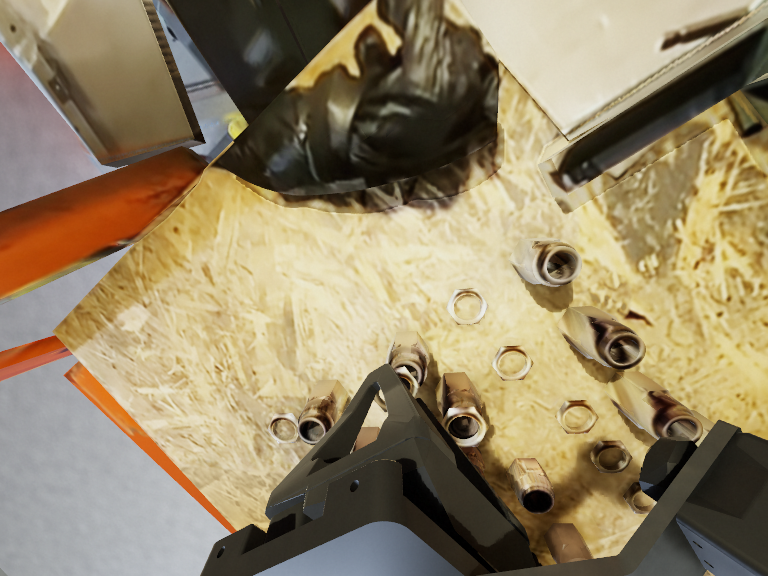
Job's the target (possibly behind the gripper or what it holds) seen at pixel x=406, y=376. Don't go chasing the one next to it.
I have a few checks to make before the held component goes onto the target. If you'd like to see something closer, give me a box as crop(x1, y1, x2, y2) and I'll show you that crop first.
crop(350, 330, 460, 440)
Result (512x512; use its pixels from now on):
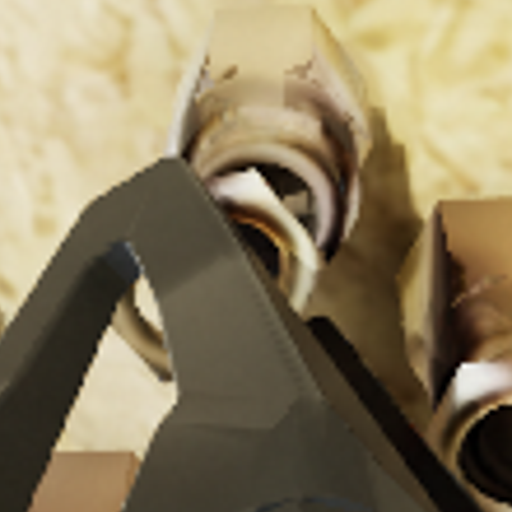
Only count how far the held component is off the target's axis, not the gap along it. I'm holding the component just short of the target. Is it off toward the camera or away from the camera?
It's off away from the camera.
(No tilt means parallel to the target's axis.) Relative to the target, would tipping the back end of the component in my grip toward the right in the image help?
No
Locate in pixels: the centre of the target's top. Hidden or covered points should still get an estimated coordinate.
(264, 215)
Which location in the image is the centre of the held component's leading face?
(206, 270)
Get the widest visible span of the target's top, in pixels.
164 px
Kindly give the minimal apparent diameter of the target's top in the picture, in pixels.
148 px
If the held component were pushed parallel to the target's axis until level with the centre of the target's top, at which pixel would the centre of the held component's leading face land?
(210, 233)
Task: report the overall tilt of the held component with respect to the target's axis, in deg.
17 degrees
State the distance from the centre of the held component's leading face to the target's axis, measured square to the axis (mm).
7.6 mm
